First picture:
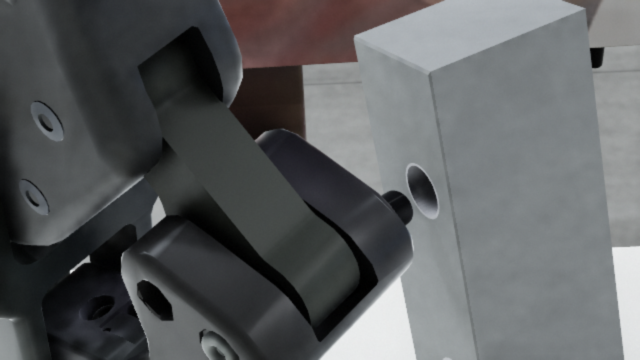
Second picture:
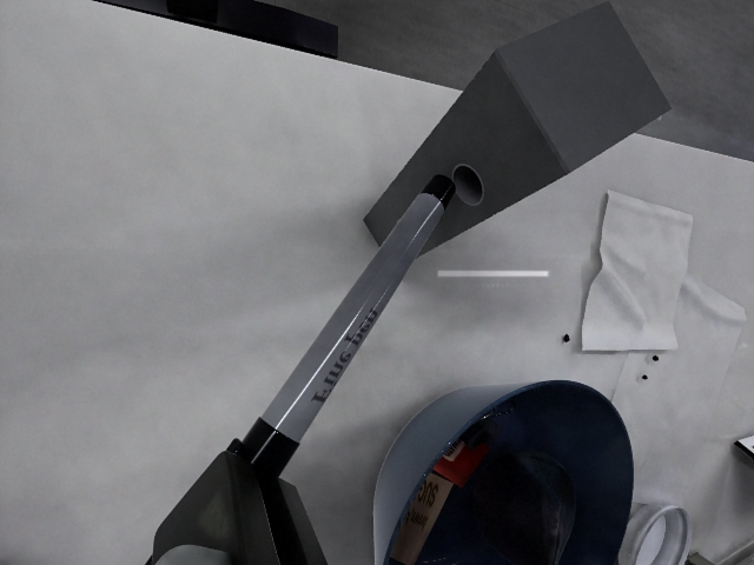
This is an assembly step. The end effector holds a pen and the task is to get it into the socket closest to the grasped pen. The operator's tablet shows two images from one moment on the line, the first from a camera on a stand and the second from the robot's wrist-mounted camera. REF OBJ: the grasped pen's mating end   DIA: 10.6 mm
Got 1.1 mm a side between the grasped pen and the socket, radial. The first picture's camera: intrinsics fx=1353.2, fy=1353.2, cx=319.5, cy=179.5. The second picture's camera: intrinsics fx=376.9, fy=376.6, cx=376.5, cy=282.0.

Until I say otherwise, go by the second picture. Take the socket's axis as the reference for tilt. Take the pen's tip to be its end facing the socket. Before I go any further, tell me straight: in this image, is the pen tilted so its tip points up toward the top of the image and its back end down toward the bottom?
Yes
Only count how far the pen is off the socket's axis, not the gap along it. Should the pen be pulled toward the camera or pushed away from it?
pulled
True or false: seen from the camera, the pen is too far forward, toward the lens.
False
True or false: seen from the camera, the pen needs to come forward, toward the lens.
True
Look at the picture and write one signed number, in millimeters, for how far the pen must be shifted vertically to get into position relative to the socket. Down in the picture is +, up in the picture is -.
+4 mm
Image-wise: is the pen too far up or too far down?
Too far up
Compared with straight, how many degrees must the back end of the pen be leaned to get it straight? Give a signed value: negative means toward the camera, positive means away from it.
+7°
